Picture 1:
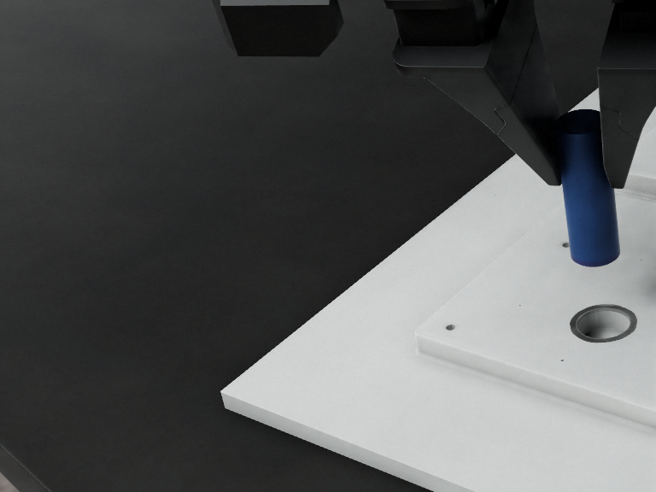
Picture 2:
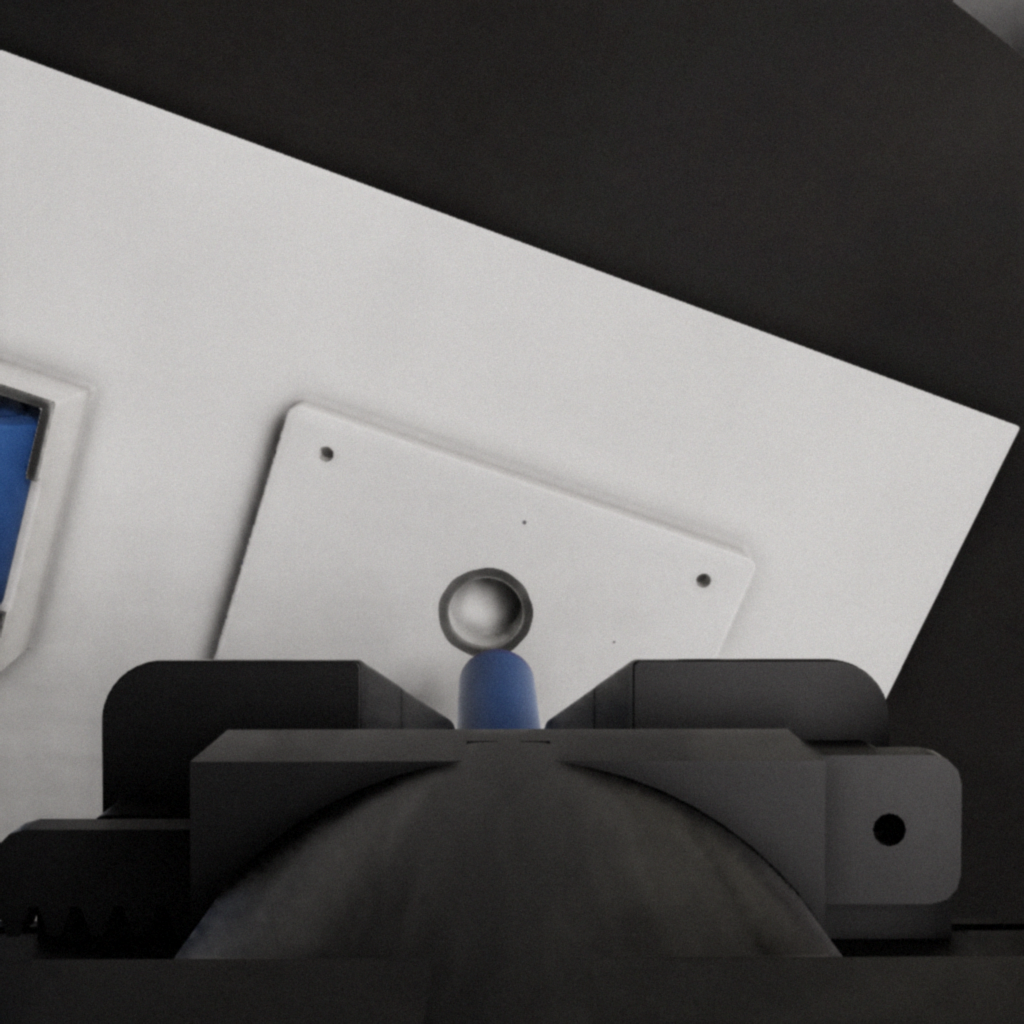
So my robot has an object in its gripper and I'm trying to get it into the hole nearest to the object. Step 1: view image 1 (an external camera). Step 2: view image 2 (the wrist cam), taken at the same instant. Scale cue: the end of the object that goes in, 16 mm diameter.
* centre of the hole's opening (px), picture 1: (603,323)
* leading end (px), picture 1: (595,254)
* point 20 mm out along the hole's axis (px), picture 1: (598,272)
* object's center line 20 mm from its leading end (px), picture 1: (590,201)
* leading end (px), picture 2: (496,683)
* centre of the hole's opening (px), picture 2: (485,613)
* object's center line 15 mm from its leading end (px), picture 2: (497,715)
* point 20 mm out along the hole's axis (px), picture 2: (485,647)
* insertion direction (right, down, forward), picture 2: [-0.03, -0.26, 0.96]
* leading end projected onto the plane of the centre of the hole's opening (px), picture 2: (495,642)
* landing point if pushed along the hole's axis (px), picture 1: (600,310)
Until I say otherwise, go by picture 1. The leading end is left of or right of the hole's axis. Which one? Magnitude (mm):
0.5 mm left
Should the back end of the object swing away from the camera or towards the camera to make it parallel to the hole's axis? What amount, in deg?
1 deg away
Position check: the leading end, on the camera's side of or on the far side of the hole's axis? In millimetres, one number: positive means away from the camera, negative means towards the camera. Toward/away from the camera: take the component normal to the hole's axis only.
7.6
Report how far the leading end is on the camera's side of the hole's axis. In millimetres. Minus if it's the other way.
-7.6
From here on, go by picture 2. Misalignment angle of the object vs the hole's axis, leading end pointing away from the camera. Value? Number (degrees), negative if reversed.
1
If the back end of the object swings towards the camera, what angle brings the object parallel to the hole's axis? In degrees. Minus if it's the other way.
-1
